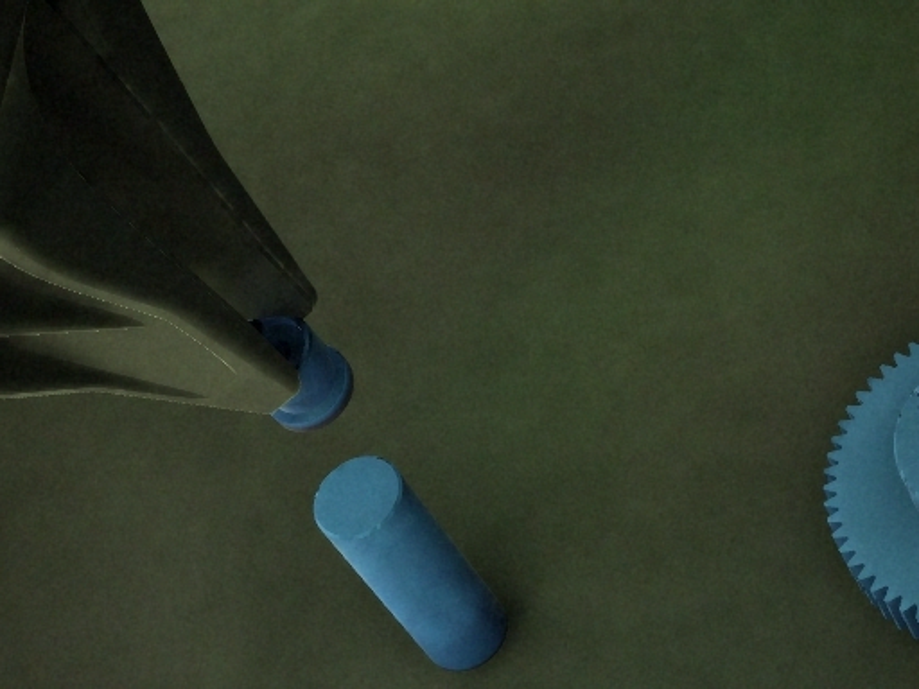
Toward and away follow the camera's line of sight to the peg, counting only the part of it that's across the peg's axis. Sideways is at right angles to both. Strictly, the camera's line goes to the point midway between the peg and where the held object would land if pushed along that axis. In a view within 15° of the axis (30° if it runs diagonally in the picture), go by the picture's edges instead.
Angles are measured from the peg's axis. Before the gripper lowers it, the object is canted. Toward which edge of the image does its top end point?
Left
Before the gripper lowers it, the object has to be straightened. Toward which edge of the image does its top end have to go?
Right
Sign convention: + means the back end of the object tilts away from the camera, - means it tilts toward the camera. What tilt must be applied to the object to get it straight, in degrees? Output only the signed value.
+6
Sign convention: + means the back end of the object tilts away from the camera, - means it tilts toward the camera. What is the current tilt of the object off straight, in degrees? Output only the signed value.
-6
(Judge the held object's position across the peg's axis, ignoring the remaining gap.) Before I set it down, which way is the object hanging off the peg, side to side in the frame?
Right
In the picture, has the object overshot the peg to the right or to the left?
It has overshot to the right.
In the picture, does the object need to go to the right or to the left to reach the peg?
It needs to go to the left.
